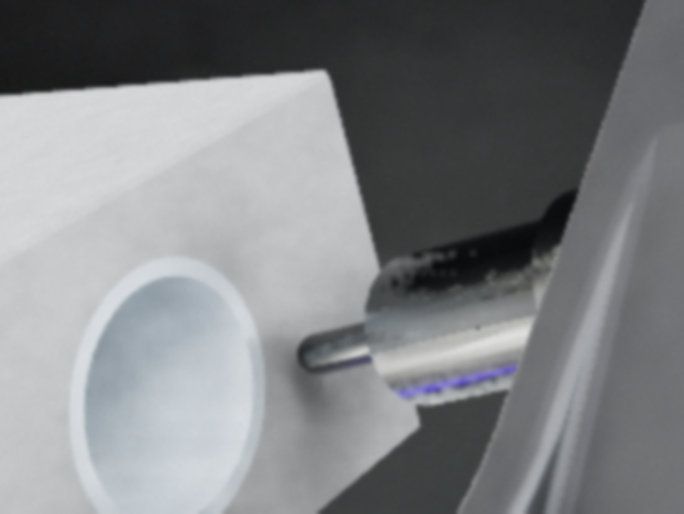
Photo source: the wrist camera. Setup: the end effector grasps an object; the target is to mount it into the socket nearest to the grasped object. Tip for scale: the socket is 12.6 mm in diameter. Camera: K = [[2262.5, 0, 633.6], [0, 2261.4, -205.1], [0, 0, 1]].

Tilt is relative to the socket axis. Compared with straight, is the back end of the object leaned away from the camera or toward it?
Toward the camera
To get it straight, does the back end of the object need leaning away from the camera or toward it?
Away from the camera
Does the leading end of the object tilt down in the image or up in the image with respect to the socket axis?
Down
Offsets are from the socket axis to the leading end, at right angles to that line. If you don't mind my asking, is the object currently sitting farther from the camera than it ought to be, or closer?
farther
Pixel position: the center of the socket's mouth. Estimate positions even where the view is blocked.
(172, 398)
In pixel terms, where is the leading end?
(303, 357)
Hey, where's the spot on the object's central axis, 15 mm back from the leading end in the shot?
(497, 310)
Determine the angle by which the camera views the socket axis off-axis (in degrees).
46.6 degrees
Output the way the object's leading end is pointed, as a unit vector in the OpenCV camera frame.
[-0.76, 0.31, 0.58]
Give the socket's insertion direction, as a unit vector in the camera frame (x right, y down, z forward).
[-0.85, 0.12, 0.52]
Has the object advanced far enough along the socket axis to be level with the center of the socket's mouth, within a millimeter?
Yes
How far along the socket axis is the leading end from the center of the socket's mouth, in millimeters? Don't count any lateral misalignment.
0.8 mm
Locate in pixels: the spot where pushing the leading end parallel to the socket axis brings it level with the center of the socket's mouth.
(292, 357)
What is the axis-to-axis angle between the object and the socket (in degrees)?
12.1 degrees
